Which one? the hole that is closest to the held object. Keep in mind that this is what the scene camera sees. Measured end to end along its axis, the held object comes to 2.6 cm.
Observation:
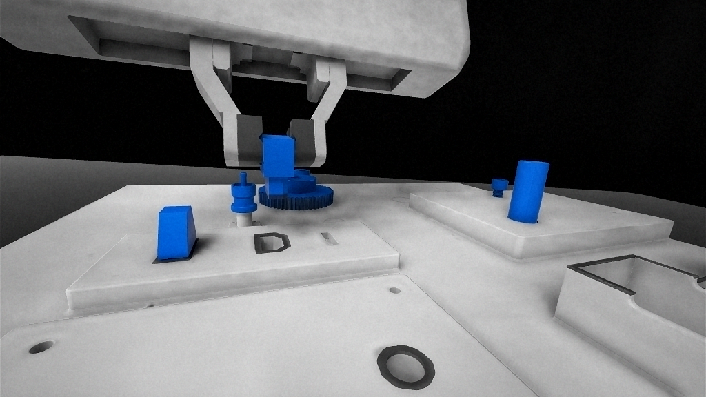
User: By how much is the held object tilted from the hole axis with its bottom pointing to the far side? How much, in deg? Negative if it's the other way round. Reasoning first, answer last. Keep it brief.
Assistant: If it were straight, the held object would be seen about 77° from end-on
It's seen about 75° from end-on
Its upper end leans 77 - 75 = 2° to the near side, so its bottom points to the far side
Final answer: 2

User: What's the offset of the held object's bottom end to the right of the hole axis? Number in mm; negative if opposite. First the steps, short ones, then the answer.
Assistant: Bottom at (276, 194), hole at (272, 241)
Gap along the axis ≈ 21.6 mm
Pushed straight in, it lands at (276, 238)
Its miss has a component of 4.1 px right
Scale that way ≈ 2.21 px/mm
Offset = 4.1 / 2.21 = 1.9 mm
Final answer: 1.9

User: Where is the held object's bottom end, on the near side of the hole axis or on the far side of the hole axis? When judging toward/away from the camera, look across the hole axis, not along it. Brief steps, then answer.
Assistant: Bottom at (276, 194), hole at (272, 241)
Gap along the axis ≈ 21.6 mm
Pushed straight in, it lands at (276, 238)
Its miss has a component of 3.4 px to the far side
Scale that way ≈ 0.8 px/mm
Offset = 3.4 / 0.8 = 4.2 mm
Final answer: Far side
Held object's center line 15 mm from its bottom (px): (276, 161)
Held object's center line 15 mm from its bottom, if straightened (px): (276, 161)
